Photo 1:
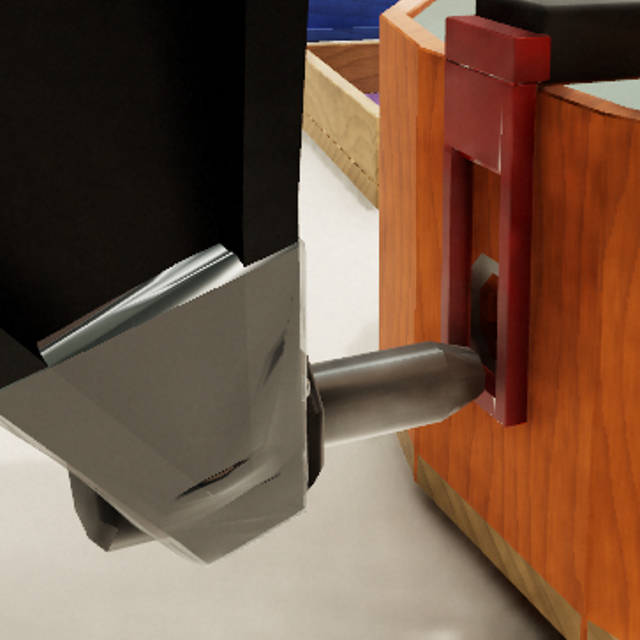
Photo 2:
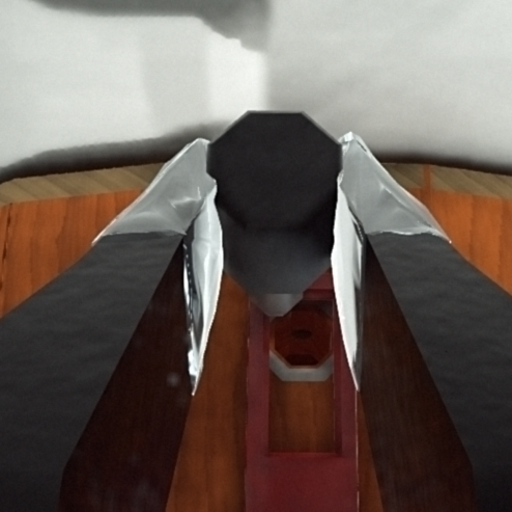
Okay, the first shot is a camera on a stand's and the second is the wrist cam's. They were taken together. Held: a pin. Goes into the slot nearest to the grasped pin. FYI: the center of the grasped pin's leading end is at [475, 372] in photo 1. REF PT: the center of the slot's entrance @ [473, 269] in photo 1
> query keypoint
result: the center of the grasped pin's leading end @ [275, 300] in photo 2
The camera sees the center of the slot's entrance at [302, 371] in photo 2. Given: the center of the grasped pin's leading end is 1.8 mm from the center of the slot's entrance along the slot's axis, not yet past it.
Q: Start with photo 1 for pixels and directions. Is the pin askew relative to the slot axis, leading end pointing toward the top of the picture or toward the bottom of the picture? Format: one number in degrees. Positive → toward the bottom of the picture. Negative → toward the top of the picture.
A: +1
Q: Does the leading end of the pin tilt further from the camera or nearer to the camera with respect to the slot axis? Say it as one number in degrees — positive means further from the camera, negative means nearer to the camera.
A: +1
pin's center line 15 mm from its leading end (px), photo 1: [351, 398]
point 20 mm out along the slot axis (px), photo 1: [307, 298]
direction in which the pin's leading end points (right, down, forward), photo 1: [0.87, -0.07, 0.49]
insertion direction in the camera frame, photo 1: [0.88, -0.08, 0.48]
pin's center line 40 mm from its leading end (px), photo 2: [274, 175]
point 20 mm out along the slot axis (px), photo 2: [305, 317]
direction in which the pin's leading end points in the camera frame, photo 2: [-0.04, 0.52, 0.85]
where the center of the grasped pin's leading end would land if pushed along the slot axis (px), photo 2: [275, 305]
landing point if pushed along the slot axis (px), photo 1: [489, 369]
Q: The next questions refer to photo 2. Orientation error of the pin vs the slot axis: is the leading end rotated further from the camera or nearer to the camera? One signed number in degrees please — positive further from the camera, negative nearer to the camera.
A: +1
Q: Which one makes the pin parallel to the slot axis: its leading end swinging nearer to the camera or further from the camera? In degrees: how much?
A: nearer, 1°
